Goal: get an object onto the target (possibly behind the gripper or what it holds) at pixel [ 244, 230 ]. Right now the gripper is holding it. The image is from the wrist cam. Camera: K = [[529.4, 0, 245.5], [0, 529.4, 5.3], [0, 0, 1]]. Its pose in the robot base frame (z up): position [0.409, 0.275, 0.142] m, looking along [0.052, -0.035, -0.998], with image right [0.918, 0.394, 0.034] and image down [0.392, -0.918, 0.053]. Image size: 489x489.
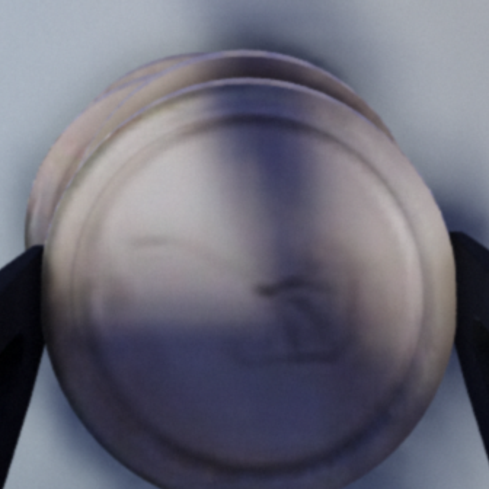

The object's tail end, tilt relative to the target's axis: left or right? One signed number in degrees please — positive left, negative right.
3
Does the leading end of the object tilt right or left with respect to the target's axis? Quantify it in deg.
3° right
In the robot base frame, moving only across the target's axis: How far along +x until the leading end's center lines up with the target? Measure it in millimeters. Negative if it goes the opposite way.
-2
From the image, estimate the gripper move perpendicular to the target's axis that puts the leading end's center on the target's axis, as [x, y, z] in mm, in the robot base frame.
[-1.6, 3.1, 0.0]
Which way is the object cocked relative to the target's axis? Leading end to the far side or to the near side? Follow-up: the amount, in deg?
5° to the far side
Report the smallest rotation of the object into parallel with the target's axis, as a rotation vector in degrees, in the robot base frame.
[3, 5, 0]
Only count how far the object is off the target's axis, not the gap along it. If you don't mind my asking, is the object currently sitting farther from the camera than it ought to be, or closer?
farther
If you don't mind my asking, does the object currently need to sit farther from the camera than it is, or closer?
closer
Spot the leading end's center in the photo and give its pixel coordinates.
[247, 272]
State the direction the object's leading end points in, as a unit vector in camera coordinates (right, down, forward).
[0.02, 0.04, 1.00]
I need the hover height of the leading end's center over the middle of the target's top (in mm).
11
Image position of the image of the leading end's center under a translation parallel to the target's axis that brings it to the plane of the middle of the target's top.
[245, 245]
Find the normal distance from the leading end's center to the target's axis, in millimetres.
3
